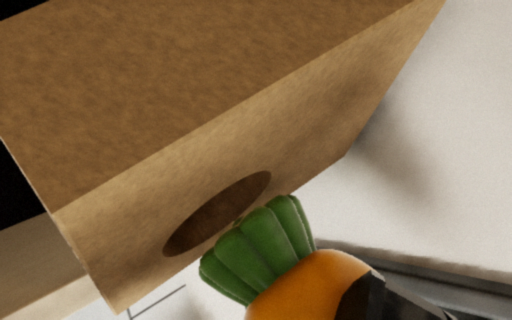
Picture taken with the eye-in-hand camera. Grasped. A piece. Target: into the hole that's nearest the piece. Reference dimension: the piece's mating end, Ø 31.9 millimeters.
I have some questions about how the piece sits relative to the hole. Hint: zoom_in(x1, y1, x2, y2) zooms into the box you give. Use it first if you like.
zoom_in(100, 100, 320, 320)
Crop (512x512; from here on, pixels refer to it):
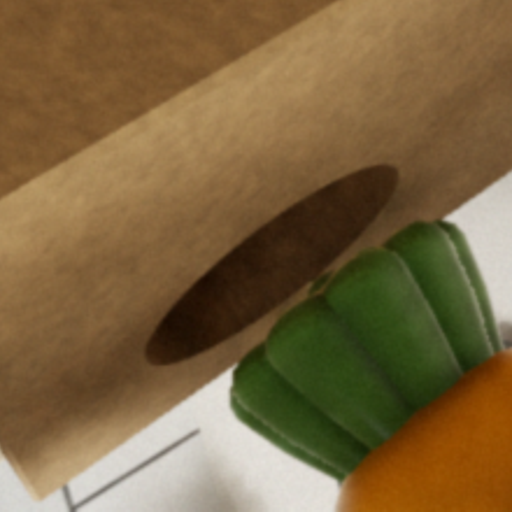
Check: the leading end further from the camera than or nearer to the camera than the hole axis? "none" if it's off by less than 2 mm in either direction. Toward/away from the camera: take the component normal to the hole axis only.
further
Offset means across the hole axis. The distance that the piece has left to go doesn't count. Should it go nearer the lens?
Yes
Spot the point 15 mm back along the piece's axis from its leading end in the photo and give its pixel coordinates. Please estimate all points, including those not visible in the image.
[403, 391]
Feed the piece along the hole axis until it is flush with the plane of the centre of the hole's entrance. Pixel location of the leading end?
[302, 263]
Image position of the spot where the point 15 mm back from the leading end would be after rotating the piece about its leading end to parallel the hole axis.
[401, 392]
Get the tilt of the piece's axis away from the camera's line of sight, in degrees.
79°
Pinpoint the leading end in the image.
[316, 282]
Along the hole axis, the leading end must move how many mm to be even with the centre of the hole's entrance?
3 mm
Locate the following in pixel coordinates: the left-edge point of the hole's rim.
[150, 364]
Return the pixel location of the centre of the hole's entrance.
[276, 267]
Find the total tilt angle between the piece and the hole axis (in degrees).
1°
